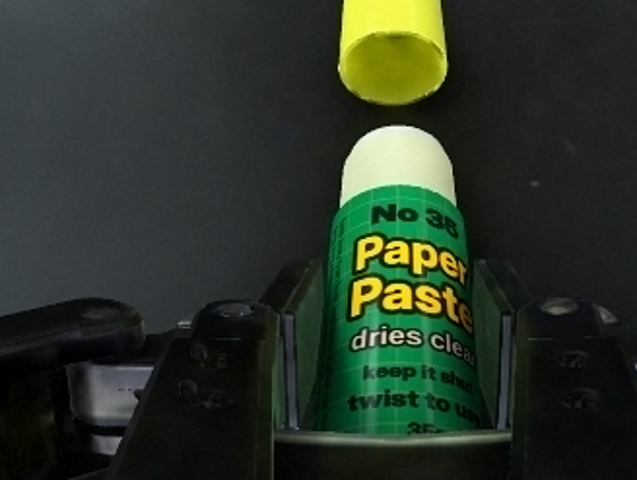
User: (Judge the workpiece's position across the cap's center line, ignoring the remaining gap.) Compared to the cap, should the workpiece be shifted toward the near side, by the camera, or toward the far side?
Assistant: Toward the near side, 3.6 mm.
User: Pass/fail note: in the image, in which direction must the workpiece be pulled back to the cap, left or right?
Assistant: Left
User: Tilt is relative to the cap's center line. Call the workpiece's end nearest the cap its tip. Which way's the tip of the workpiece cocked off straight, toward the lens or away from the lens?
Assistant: Away
